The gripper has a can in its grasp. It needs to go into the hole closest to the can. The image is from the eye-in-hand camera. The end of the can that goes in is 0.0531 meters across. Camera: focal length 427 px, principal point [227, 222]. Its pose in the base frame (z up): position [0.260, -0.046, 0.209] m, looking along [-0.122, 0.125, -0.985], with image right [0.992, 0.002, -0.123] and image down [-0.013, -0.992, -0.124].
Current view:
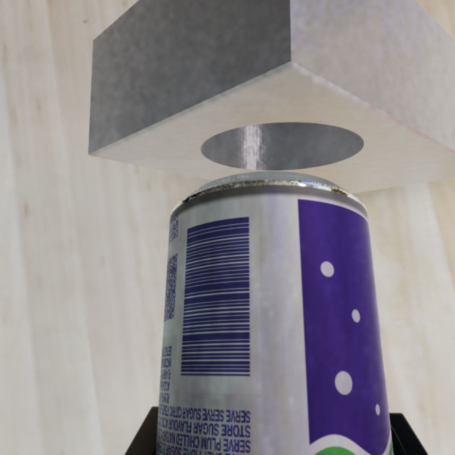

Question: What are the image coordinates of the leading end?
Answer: [266, 205]

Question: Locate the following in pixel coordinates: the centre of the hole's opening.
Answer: [280, 150]

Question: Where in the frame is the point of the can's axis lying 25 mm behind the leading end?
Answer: [268, 294]

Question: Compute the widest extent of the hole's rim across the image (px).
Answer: 163

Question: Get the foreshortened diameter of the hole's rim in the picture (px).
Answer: 48

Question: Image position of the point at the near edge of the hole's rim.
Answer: [281, 122]

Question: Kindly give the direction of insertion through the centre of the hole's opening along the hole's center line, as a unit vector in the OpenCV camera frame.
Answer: [0.00, -0.99, 0.13]

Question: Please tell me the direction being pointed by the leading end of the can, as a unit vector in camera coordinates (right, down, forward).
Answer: [0.01, -0.94, 0.34]

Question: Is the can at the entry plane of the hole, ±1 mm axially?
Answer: no

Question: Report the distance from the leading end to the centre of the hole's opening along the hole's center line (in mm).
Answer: 22.5

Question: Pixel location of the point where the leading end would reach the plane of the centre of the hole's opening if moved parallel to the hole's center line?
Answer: [266, 127]

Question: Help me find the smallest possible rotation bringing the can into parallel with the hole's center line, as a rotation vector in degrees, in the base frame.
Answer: [12, 0, -1]

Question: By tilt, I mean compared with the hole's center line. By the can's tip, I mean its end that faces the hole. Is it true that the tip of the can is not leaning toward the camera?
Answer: Yes

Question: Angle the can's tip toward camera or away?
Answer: toward

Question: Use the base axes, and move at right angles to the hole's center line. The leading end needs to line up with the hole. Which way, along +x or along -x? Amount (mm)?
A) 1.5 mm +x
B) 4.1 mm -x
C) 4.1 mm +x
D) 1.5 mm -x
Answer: C

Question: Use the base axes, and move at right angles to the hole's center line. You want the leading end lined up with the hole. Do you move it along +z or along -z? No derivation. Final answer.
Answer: -z

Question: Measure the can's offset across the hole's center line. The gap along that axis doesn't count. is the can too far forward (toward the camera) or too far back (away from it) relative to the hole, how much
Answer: too far forward, 23.2 mm

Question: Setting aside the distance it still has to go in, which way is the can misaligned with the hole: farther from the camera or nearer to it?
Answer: Nearer

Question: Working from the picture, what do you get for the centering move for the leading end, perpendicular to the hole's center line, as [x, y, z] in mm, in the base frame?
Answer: [4.1, 0.0, -23.3]
